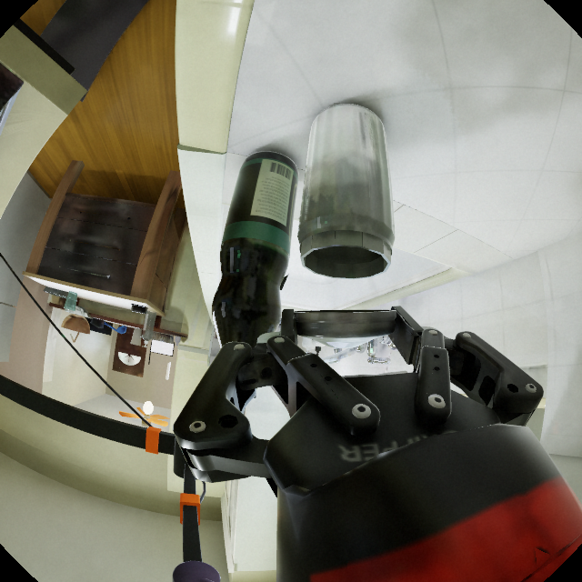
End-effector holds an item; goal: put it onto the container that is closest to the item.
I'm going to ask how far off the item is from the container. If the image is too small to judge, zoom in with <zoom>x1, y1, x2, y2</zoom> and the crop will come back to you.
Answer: <zoom>260, 210, 420, 370</zoom>
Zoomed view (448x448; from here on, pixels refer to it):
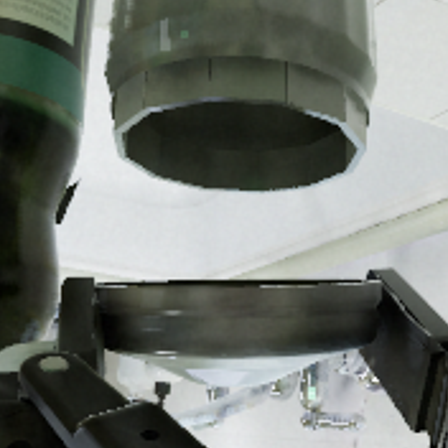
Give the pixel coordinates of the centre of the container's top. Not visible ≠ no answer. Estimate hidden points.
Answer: (238, 154)
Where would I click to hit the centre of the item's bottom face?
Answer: (232, 282)
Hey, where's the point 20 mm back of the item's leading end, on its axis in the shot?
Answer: (232, 369)
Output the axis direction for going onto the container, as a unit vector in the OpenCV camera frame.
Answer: [0.12, -0.96, 0.25]
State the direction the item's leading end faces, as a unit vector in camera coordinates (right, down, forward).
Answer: [-0.01, -1.00, 0.05]
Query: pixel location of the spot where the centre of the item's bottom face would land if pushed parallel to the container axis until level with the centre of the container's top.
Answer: (240, 154)
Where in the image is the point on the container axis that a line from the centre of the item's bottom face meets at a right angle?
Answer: (230, 282)
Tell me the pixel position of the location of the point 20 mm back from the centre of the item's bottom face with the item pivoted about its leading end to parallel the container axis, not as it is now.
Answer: (225, 369)
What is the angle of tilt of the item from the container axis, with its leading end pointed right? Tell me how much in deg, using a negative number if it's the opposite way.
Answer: -4.7
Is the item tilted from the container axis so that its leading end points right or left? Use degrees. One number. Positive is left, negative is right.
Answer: 4.7
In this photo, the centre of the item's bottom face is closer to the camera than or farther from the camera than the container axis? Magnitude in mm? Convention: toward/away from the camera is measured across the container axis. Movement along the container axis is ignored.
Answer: 0 mm
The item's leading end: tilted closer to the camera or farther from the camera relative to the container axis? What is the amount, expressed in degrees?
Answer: Closer, 13.0 deg
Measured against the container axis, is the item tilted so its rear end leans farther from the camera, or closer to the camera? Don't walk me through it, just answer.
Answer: Farther
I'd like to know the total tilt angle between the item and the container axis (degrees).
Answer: 13.8 deg
